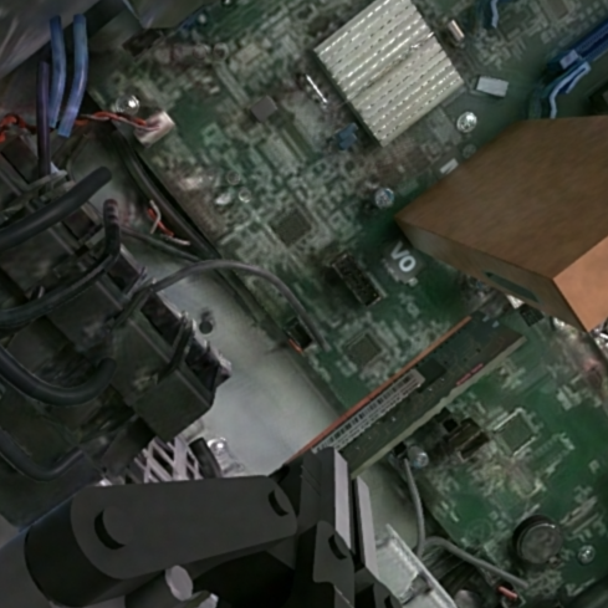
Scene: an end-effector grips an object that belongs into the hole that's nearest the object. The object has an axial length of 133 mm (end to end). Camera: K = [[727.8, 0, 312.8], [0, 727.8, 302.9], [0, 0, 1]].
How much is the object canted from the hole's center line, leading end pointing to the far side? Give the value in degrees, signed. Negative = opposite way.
0.3
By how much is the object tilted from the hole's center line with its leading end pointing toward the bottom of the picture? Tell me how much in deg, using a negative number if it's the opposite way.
-1.0
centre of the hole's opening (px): [509, 285]
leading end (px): [500, 323]
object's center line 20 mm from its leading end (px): [441, 370]
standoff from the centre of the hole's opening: 9 mm
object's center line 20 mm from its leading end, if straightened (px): [440, 369]
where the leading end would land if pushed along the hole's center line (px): [526, 303]
